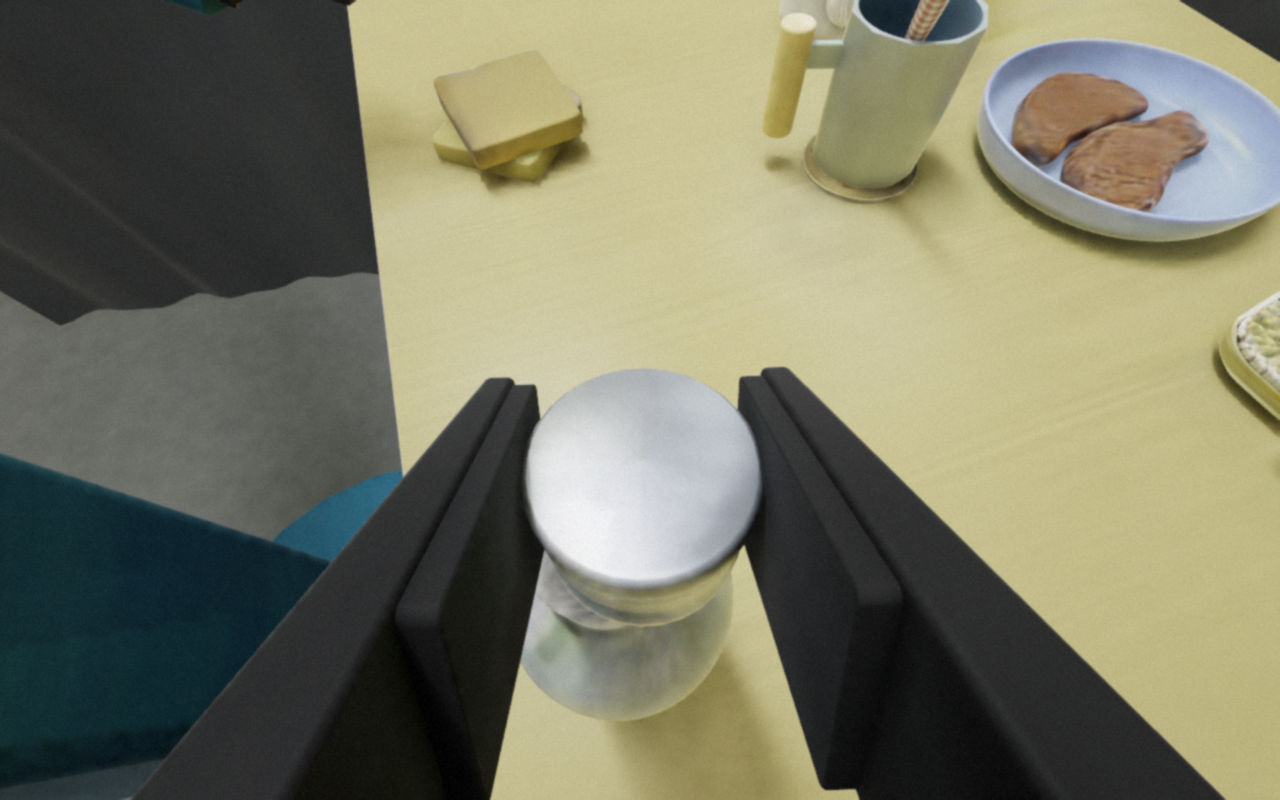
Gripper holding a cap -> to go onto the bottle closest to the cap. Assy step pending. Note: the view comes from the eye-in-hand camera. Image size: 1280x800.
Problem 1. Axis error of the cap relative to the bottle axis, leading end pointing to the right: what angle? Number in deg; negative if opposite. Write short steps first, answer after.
Leading end at (643, 526)
20 mm back along its center line: (642, 469)
If it were straight, that would be at (638, 485)
The difference has a component of 3.7 px to the right
At about 8.34 px/mm, that's 3.7 / 8.34 = 0.4 mm
Its top leans asin(0.4 / 20) = 1° that way, so its leading end points to the left
=> -1
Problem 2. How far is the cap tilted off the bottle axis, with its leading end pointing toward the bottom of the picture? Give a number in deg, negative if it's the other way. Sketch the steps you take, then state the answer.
Leading end at (643, 526)
20 mm back along its center line: (642, 469)
If it were straight, that would be at (638, 485)
The difference has a component of 16.1 px toward the top of the picture
At about 7.98 px/mm, that's 16.1 / 7.98 = 2.0 mm
Its top leans asin(2.0 / 20) = 6° that way, so its leading end points toward the bottom of the picture
=> 6
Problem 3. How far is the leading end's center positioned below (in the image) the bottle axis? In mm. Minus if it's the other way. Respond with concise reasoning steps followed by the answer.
Leading end at (643, 526), bottle at (594, 541)
Gap along the axis ≈ 15.9 mm
Pushed straight on, it lands at (646, 547)
Its miss has a component of 7.3 px toward the bottom of the picture
Scale that way ≈ 5.6 px/mm
Offset = 7.3 / 5.6 = 1.3 mm
=> 1.3
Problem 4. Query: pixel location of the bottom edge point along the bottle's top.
(591, 622)
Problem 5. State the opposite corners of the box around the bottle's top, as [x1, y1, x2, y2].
[521, 470, 669, 621]
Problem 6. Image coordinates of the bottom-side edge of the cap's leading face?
(643, 628)
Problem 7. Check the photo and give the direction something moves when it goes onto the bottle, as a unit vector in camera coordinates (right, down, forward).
[0.04, 0.46, 0.89]
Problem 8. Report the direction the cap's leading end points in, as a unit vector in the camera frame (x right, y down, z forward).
[0.02, 0.55, 0.83]
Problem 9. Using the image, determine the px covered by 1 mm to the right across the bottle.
5.5
